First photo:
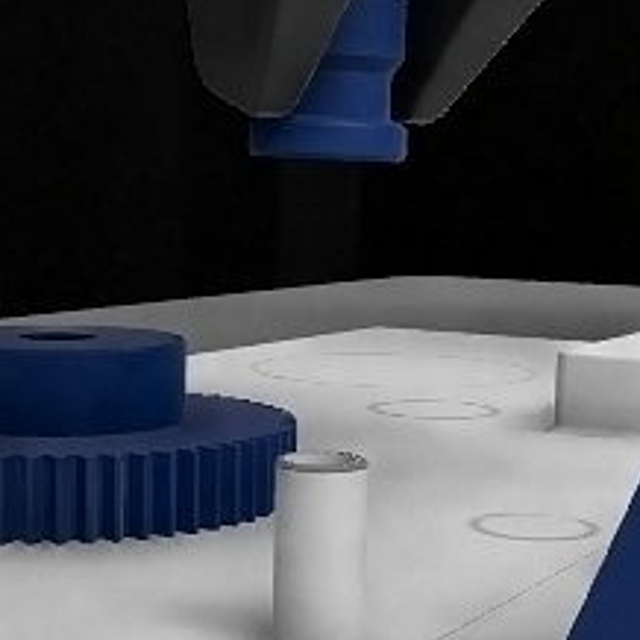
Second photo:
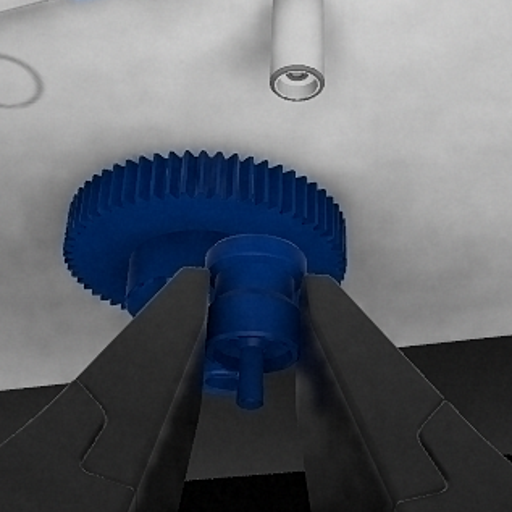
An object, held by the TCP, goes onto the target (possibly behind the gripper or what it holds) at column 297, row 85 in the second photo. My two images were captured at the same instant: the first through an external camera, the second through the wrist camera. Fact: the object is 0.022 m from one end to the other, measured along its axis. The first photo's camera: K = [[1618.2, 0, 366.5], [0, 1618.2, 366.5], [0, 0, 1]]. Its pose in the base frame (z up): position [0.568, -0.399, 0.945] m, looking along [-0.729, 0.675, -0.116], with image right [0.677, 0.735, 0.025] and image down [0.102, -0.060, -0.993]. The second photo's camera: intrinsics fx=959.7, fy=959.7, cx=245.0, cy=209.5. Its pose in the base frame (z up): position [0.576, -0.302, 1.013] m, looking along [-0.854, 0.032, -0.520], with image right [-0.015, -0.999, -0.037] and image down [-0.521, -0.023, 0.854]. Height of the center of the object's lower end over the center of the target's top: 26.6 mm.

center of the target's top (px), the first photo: (322, 458)
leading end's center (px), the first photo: (326, 159)
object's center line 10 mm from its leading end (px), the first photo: (331, 49)
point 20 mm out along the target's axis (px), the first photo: (326, 233)
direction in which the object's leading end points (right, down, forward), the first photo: [-0.05, 0.99, 0.13]
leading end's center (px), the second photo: (256, 258)
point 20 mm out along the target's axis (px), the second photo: (295, 196)
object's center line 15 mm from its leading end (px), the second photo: (251, 354)
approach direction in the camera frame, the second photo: [0.04, -0.85, 0.52]
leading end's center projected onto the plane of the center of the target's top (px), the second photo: (261, 110)
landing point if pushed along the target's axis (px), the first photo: (320, 442)

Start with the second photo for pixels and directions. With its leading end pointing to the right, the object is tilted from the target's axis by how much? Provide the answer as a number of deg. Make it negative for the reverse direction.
0

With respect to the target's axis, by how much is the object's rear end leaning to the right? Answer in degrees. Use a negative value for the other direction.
0

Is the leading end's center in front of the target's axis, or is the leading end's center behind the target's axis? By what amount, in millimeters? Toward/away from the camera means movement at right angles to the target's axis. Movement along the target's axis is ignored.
6 mm behind

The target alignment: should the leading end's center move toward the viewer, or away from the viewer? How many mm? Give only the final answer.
6 mm toward

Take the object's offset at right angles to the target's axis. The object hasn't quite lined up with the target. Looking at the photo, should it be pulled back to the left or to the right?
It should be pulled back to the right.

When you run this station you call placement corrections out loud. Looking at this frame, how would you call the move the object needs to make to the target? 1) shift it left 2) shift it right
2

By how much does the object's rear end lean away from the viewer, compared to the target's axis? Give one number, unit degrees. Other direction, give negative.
-1

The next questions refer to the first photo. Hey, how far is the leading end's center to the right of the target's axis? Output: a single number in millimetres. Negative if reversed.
0
